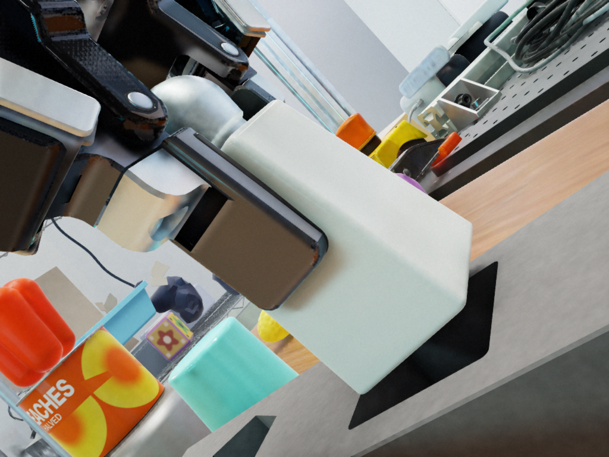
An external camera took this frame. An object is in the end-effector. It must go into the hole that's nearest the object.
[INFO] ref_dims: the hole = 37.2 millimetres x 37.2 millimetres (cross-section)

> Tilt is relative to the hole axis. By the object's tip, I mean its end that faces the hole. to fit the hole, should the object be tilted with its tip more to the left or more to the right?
left
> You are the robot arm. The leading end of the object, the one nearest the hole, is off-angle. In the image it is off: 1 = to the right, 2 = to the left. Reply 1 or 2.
1
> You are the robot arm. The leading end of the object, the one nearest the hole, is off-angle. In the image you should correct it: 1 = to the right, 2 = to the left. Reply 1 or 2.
2
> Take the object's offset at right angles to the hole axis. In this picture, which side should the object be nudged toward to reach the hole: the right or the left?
It should be nudged toward the left.
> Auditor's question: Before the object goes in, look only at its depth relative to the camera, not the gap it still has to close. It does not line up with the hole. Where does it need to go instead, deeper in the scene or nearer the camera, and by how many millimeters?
Nearer the camera, 6.3 mm
